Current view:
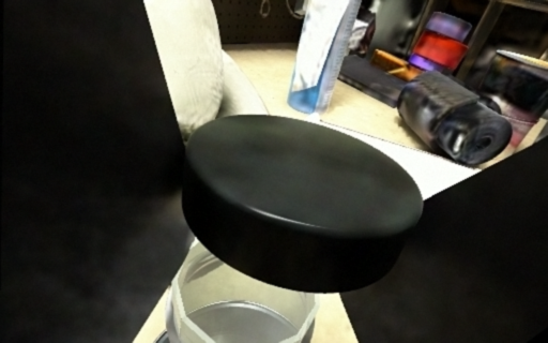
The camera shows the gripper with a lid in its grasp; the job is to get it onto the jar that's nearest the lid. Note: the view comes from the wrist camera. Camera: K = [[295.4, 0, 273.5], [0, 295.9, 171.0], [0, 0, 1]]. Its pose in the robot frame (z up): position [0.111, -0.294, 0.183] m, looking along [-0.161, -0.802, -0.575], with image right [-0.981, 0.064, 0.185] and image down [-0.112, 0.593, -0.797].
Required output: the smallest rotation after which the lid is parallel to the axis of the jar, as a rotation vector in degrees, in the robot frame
[-7, 2, 0]
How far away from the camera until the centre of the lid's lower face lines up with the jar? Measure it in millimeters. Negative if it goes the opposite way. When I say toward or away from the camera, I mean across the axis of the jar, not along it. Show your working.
Leading end at x=292, y=204, jar at x=249, y=275
Gap along the axis ≈ 31.7 mm
Pushed straight on, it lands at x=268, y=282
Its miss has a component of 1.3 px closer to the camera
Scale that way ≈ 2.93 px/mm
Offset = 1.3 / 2.93 = 0.4 mm
So: 0.4
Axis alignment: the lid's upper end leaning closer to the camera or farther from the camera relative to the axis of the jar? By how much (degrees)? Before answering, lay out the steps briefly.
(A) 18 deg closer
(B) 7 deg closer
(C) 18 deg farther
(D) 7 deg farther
Leading end at x=292, y=204
10 mm back along its center line: x=302, y=167
If it were straight, that would be at x=302, y=170
The difference has a component of 3.2 px farther from the camera
At about 2.52 px/mm, that's 3.2 / 2.52 = 1.3 mm
Its upper end leans asin(1.3 / 10) = 7° that way, so its leading end points closer to the camera
So: D
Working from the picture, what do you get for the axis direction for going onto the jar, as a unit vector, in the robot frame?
[0.00, 0.00, -1.00]
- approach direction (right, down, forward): [-0.19, 0.80, 0.57]
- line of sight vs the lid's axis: 57 deg
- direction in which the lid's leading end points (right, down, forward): [-0.20, 0.86, 0.47]
